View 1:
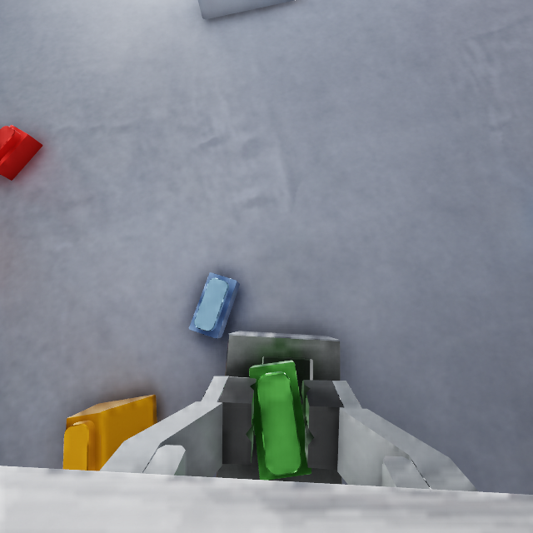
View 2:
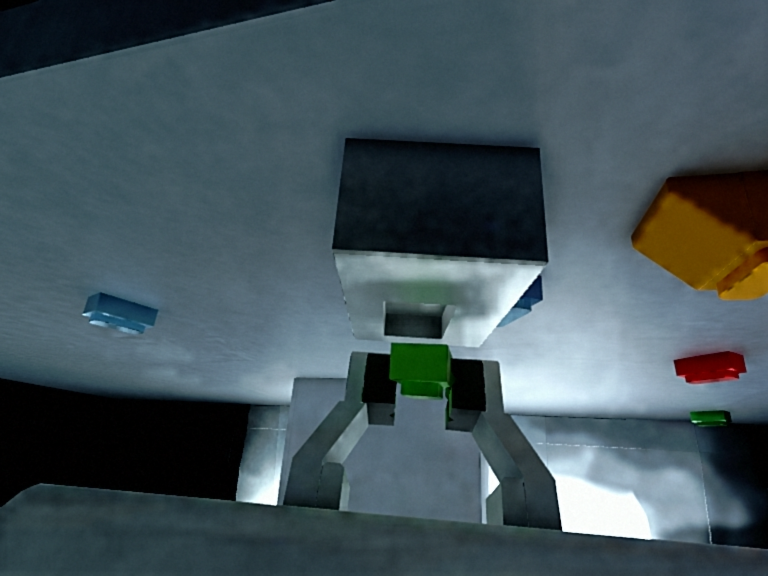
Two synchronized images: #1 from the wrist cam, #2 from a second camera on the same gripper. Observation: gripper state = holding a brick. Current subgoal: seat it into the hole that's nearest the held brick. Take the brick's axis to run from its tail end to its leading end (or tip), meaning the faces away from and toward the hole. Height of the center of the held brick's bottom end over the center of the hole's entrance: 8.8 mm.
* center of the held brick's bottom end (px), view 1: (278, 409)
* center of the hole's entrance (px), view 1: (286, 406)
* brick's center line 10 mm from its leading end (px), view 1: (278, 417)
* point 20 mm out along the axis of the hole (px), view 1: (288, 428)
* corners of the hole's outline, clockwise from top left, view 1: (262, 355), (312, 359), (312, 461), (257, 456)
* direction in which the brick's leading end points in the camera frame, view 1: [0.04, 0.33, 0.94]
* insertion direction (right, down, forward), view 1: [0.04, 0.23, 0.97]
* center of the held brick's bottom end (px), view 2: (424, 351)
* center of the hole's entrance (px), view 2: (415, 322)
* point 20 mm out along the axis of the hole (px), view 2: (413, 386)
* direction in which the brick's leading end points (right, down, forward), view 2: [0.06, -0.96, 0.27]
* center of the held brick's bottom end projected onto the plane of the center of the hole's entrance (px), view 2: (425, 324)
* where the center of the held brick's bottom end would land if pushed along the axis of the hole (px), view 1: (278, 401)
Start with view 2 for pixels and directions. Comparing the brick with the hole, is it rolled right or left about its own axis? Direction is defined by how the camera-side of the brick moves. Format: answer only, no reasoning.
left
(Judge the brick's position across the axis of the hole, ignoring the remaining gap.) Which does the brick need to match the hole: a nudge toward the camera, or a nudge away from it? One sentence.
It needs a nudge toward the camera.
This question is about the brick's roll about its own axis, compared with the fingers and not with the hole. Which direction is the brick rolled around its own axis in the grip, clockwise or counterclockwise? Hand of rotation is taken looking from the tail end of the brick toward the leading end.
counterclockwise
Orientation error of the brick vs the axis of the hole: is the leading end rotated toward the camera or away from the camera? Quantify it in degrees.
6° toward
